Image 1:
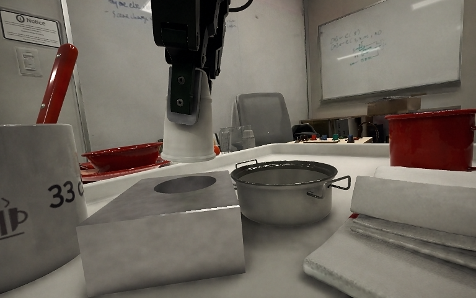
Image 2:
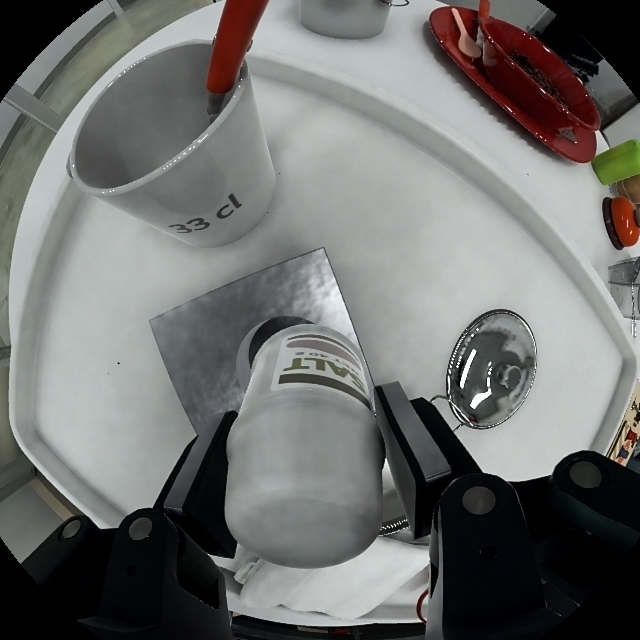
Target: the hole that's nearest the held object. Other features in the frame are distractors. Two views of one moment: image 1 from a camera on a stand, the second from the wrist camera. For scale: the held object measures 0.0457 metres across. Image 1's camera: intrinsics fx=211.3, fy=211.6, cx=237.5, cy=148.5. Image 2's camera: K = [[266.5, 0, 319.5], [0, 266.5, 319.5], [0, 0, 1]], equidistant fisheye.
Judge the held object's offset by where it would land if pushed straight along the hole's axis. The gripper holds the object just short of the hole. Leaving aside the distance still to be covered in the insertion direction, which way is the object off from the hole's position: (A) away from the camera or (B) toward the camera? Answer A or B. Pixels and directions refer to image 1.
A
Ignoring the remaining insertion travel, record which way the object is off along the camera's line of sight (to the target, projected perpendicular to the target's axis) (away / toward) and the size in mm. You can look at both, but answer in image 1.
Away, 9 mm
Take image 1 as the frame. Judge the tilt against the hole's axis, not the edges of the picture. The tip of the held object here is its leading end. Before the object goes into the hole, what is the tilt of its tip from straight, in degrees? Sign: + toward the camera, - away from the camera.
-5°
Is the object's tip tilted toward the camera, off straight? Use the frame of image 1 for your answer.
No.
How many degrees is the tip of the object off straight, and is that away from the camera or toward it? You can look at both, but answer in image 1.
5°, away from the camera
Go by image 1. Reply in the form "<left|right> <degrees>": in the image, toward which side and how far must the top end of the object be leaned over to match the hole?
left 6
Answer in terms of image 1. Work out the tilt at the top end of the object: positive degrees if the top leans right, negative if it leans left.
+6°
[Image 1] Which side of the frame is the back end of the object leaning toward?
Right
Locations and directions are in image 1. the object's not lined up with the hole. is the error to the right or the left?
to the right
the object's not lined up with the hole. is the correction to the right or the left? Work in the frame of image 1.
to the left
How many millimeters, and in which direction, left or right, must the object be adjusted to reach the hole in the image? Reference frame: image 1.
5 mm, left
